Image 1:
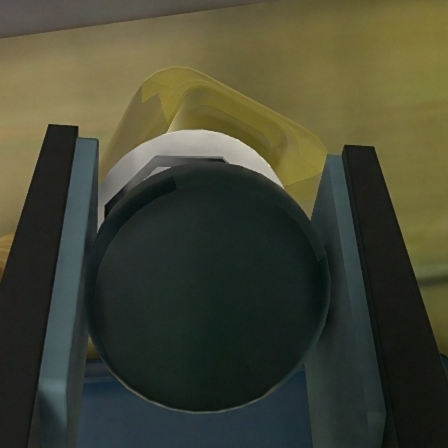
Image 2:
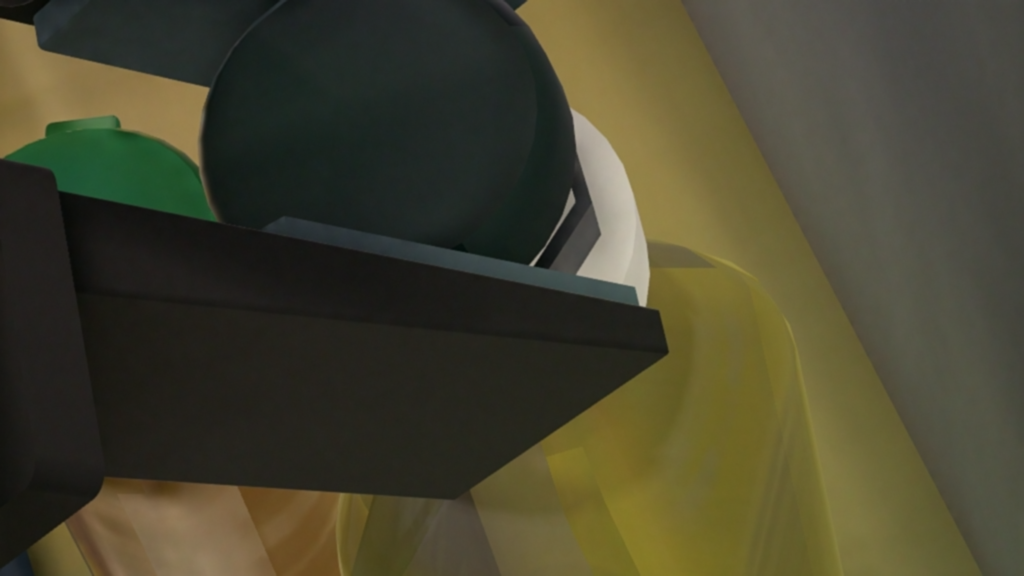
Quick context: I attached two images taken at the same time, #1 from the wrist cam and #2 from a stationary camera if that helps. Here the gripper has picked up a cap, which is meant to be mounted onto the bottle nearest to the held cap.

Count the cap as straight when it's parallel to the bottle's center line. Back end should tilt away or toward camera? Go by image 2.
away
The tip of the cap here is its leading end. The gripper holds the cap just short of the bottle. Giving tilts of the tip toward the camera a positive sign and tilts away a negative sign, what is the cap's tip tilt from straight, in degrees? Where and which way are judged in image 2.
-5°
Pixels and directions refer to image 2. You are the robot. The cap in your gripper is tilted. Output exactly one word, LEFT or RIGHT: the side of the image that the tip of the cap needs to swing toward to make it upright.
LEFT
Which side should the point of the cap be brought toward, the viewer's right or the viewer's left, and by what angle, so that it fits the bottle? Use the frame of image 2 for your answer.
The viewer's left, 5°
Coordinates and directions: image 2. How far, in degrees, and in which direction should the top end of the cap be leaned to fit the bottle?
5° to the right
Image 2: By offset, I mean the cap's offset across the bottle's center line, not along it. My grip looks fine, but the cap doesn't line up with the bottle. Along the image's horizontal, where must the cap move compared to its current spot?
To the right of it.
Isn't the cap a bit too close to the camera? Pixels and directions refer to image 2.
Yes
